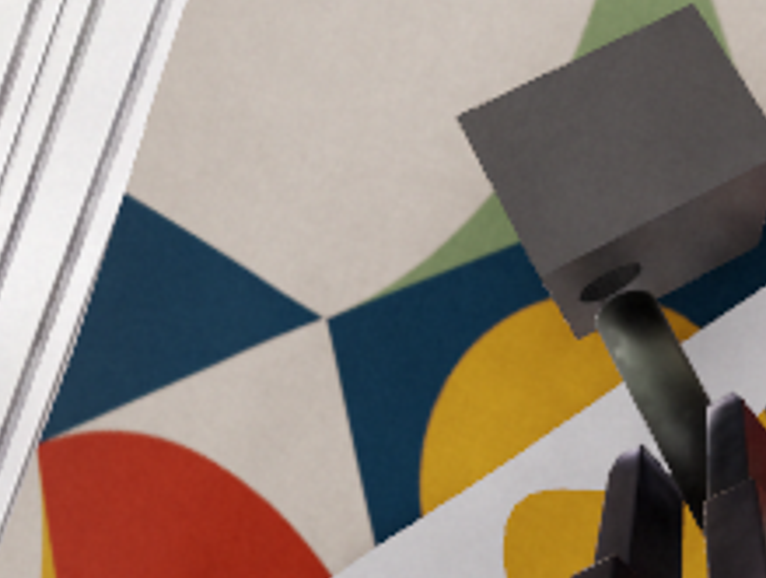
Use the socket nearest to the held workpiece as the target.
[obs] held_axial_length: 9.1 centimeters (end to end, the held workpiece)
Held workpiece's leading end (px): (617,296)
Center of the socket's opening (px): (610,283)
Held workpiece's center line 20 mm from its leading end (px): (657,372)
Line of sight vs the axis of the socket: 72.4 deg
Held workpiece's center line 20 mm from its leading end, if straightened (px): (658,371)
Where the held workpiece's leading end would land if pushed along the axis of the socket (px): (609,282)

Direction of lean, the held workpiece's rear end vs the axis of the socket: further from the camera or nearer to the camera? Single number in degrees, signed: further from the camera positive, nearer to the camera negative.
1.7

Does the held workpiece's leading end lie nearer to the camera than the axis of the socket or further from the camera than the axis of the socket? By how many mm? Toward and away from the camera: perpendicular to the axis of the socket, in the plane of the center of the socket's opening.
Hard to tell from this view: probably between 10.0 mm nearer and 2.0 mm further. I'd look again from closer, or from another side.
